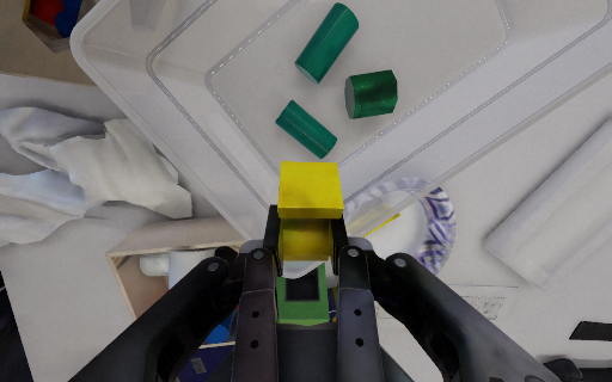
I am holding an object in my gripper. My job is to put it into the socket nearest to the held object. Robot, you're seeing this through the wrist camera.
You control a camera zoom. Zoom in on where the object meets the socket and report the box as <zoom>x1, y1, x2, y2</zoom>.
<zoom>170, 130, 420, 380</zoom>
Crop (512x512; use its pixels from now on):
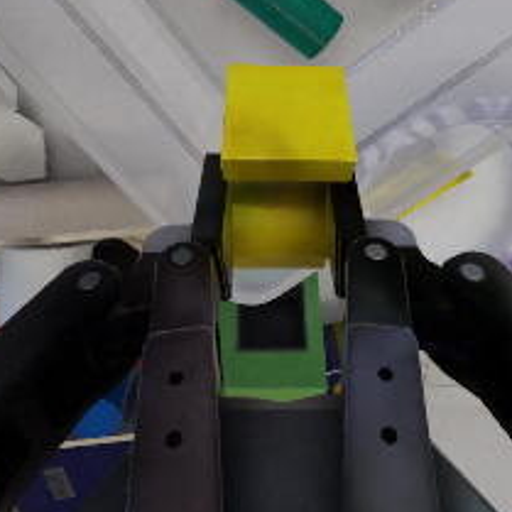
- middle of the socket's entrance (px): (272, 314)
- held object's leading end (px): (276, 225)
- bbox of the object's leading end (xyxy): [229, 187, 325, 269]
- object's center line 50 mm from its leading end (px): (285, 130)
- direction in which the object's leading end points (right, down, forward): [-0.05, 0.63, 0.77]
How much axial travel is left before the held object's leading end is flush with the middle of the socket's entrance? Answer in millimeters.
Unclear from this far: roughly 79 to 105 mm. A closer look would help.
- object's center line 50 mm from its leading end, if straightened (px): (287, 120)
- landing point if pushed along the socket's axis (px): (266, 327)
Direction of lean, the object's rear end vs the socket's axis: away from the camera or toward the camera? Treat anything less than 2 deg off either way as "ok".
toward
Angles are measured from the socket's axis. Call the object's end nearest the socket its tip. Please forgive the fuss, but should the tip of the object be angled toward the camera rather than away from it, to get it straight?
Yes
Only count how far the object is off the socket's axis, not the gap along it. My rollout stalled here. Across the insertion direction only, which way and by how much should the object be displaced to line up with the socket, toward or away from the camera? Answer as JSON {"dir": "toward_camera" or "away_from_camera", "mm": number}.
{"dir": "away_from_camera", "mm": 6.3}
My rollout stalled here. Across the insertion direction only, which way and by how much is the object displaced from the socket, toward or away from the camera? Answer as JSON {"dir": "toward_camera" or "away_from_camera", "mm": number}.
{"dir": "toward_camera", "mm": 6.3}
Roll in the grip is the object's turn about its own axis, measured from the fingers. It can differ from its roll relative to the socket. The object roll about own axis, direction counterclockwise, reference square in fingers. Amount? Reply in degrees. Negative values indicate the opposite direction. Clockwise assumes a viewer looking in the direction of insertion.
0.3
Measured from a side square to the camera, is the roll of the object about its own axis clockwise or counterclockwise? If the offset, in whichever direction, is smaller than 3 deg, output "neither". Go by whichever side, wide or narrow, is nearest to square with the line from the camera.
counterclockwise
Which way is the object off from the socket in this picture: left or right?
left
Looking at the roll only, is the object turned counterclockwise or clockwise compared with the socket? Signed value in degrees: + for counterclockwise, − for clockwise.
-0.2
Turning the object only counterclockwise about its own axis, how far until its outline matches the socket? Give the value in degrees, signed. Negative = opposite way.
0.2
